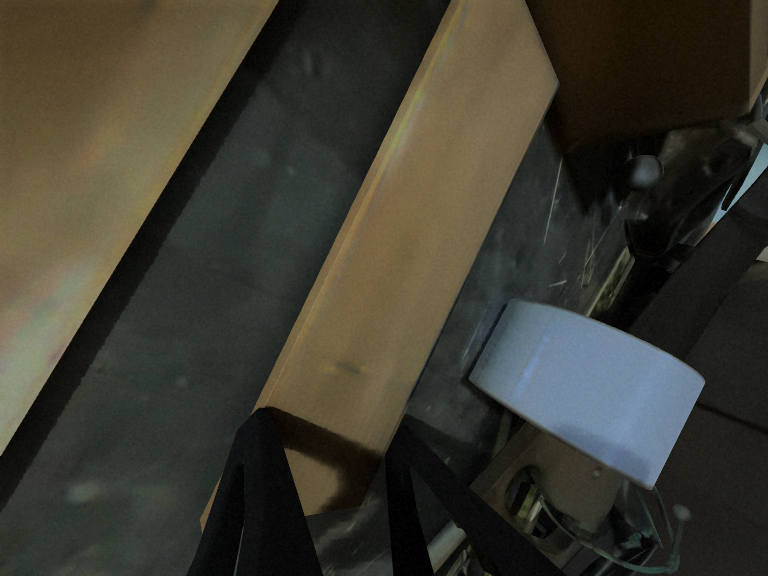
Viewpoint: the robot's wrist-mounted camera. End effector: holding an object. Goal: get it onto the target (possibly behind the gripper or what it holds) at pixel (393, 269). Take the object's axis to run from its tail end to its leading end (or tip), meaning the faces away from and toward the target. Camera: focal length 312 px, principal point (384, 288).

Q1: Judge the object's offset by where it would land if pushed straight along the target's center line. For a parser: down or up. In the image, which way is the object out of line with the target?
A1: up
